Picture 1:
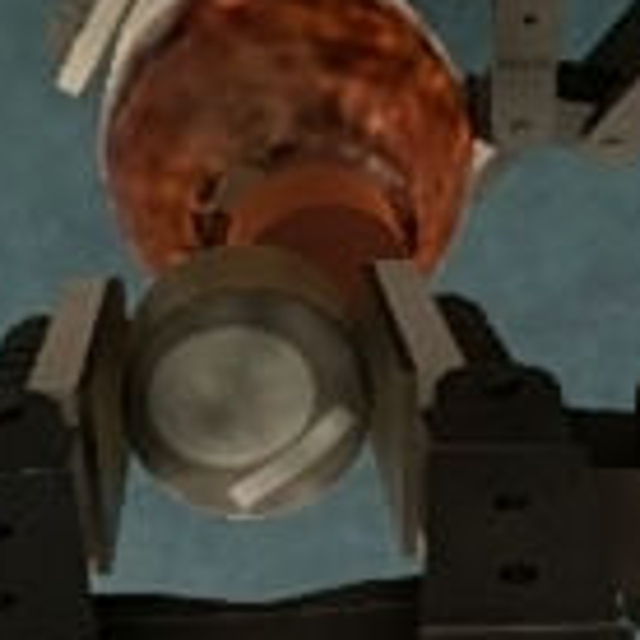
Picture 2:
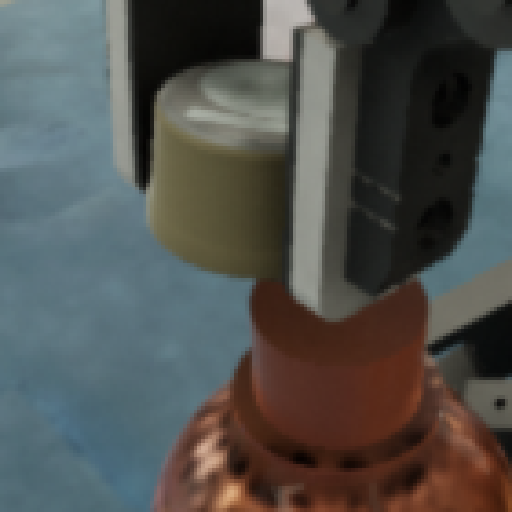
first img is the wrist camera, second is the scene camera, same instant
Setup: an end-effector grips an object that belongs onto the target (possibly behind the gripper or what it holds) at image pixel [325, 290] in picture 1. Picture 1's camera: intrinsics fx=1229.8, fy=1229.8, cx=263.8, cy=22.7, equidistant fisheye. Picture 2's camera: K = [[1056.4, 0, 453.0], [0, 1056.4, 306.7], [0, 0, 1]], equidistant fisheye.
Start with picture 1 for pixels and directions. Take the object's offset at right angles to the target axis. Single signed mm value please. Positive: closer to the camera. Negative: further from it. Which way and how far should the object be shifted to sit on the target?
2.3

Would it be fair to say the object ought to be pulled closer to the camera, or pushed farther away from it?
pulled

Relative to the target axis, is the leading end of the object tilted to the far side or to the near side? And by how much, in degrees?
Far side, 8.4 degrees

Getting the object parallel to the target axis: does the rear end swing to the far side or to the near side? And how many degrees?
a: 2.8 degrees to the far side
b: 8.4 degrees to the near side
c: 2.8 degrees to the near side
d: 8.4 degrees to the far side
d

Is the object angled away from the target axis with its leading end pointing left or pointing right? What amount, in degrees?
Right, 0.5 degrees
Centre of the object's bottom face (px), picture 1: (244, 357)
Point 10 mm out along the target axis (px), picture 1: (335, 322)
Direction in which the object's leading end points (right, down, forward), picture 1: [-0.04, -0.07, 1.00]
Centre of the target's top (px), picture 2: (339, 302)
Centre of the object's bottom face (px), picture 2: (259, 218)
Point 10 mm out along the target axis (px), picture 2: (340, 246)
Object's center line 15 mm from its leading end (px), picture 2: (267, 118)
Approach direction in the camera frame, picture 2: [-0.09, 0.74, 0.67]
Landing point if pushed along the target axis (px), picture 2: (261, 275)
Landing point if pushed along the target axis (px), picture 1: (240, 323)

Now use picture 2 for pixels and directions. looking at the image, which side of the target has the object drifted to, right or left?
left

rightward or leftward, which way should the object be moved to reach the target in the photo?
rightward
